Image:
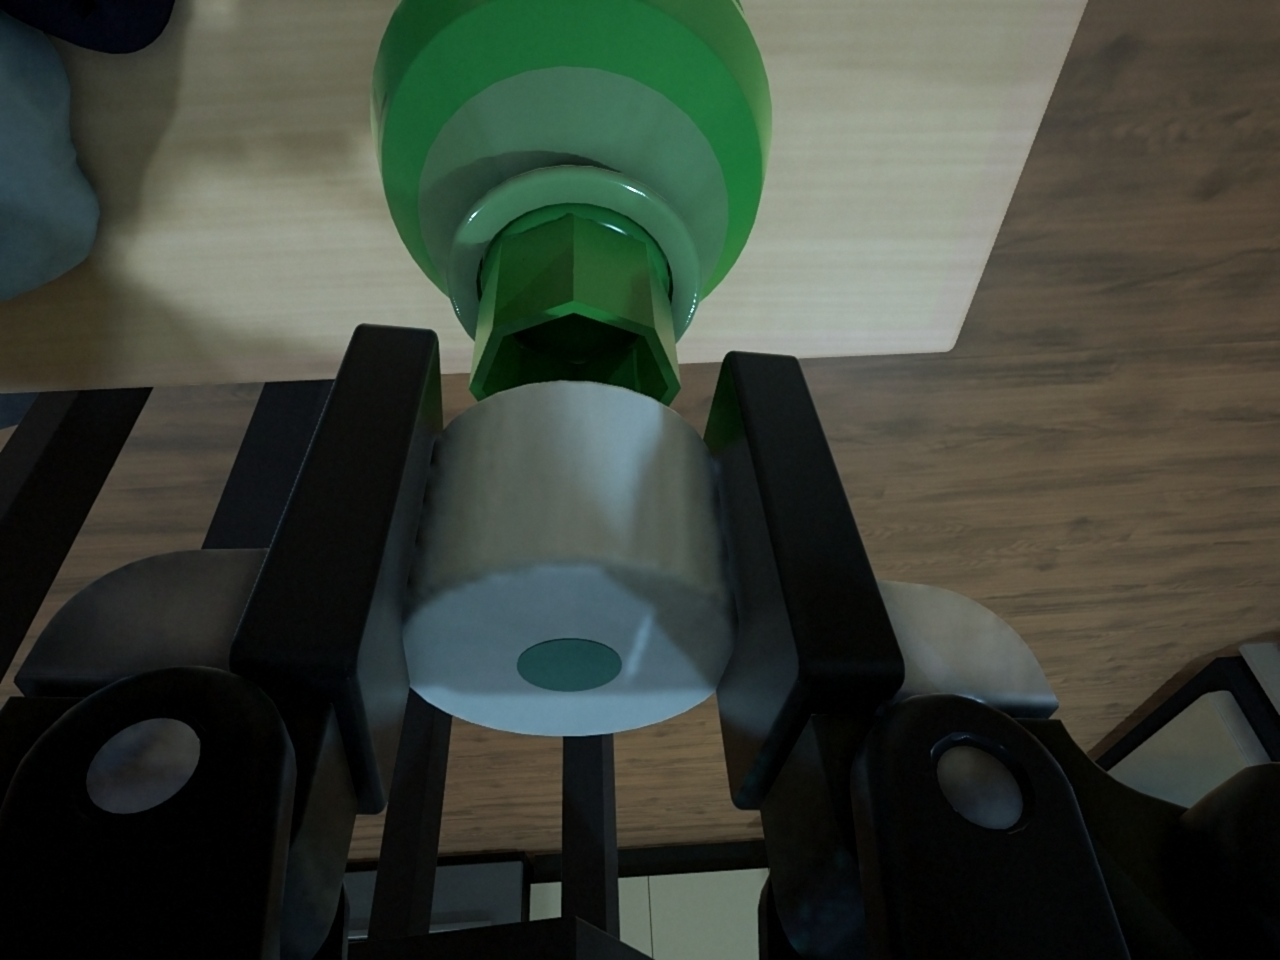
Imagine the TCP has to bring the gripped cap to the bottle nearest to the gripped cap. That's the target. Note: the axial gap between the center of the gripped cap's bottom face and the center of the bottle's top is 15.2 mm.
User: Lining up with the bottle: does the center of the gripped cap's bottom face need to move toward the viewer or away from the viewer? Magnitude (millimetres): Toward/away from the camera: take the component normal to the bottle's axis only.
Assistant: away, 0.1 mm
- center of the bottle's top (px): (575, 388)
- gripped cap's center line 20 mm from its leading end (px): (569, 659)
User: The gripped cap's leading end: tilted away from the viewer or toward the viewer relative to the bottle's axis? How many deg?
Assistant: away, 2°
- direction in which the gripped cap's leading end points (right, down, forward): [-0.05, -0.74, 0.67]
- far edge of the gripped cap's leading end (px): (572, 572)
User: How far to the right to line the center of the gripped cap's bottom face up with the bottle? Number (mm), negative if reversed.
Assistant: +0.3
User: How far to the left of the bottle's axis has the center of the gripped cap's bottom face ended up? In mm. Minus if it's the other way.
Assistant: +0.3
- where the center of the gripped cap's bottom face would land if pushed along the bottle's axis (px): (572, 388)
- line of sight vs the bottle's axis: 43°
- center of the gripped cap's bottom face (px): (572, 487)
